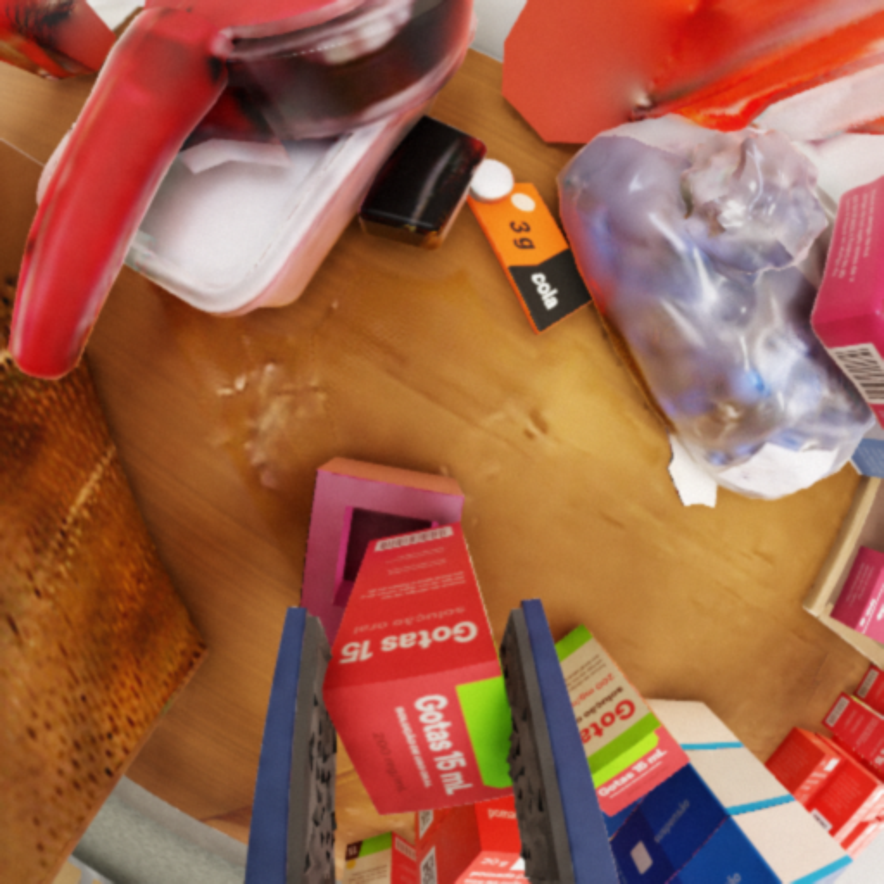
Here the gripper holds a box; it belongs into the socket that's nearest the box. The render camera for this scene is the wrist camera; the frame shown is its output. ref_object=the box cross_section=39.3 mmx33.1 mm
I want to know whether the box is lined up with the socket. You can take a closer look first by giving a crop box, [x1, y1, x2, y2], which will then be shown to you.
[180, 370, 640, 830]
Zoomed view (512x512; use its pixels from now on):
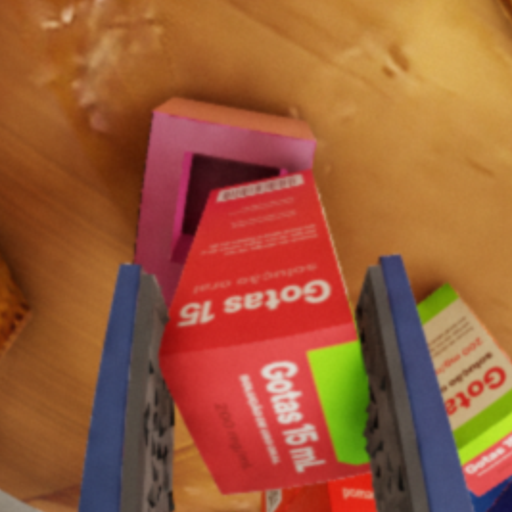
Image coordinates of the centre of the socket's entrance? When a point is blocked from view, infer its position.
(226, 218)
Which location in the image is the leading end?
(274, 234)
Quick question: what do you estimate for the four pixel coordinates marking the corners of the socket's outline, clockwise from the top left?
(184, 150), (288, 169), (266, 278), (169, 261)
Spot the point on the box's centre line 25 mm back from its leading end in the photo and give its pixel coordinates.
(275, 268)
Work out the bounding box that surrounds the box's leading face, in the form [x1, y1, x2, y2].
[210, 168, 334, 293]
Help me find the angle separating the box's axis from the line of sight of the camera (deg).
24
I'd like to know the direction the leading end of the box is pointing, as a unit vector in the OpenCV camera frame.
[-0.04, -0.10, 0.99]
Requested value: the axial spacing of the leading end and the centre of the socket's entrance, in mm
1
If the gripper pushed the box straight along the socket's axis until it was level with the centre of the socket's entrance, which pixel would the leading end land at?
(274, 232)
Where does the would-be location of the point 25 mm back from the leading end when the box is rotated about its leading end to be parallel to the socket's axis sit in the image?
(276, 266)
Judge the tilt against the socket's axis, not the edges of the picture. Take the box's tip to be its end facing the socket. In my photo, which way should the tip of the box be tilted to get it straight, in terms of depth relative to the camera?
Away from the camera
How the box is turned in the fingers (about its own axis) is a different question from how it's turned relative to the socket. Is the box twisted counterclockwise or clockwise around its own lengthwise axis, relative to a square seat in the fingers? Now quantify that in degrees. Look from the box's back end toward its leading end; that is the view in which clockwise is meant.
11° counterclockwise
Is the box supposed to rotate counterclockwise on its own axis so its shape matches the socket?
no
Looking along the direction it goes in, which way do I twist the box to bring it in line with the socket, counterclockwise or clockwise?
Twist it 23° clockwise.
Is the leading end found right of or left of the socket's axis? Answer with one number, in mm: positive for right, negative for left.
16
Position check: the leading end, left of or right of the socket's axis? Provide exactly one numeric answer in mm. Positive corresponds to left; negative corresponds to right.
-16
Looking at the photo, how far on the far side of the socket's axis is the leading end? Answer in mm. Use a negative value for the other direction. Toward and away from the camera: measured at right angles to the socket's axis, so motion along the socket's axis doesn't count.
4
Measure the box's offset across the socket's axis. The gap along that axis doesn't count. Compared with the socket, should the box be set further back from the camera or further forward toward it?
Further forward
